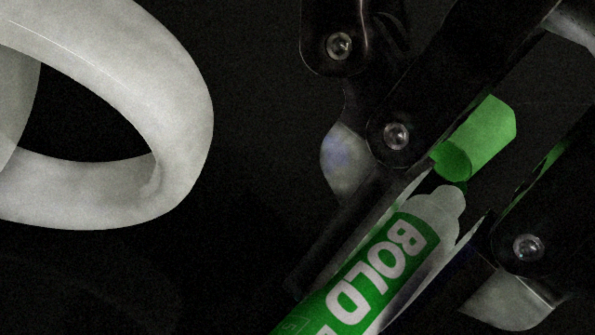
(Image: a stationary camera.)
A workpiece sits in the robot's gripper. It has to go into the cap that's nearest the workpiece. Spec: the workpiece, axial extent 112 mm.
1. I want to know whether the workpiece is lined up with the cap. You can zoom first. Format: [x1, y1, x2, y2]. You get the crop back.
[390, 110, 580, 300]
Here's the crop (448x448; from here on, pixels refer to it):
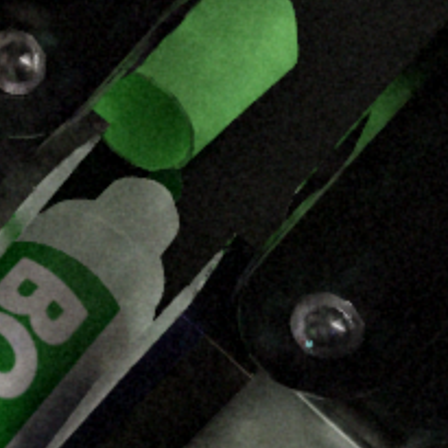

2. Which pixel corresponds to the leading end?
[175, 173]

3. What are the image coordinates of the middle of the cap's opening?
[139, 121]

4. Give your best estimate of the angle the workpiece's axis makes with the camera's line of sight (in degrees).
40

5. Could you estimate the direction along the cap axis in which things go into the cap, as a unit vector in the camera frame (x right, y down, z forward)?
[0.65, -0.56, 0.51]

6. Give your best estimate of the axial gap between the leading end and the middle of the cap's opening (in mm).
5.5

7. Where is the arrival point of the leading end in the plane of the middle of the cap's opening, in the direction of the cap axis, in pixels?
[199, 146]

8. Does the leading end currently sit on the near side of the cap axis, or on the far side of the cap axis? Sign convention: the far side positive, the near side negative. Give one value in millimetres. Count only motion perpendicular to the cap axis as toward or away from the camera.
-3.6

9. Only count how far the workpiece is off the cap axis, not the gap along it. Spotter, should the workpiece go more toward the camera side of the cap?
No

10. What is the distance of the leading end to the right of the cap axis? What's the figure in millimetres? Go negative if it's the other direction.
7.3

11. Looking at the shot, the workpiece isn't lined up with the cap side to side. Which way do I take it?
Left

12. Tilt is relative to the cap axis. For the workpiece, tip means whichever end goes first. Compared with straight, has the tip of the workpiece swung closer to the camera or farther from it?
farther

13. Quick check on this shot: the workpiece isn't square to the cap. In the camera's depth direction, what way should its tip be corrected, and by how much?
Toward the camera, 10°
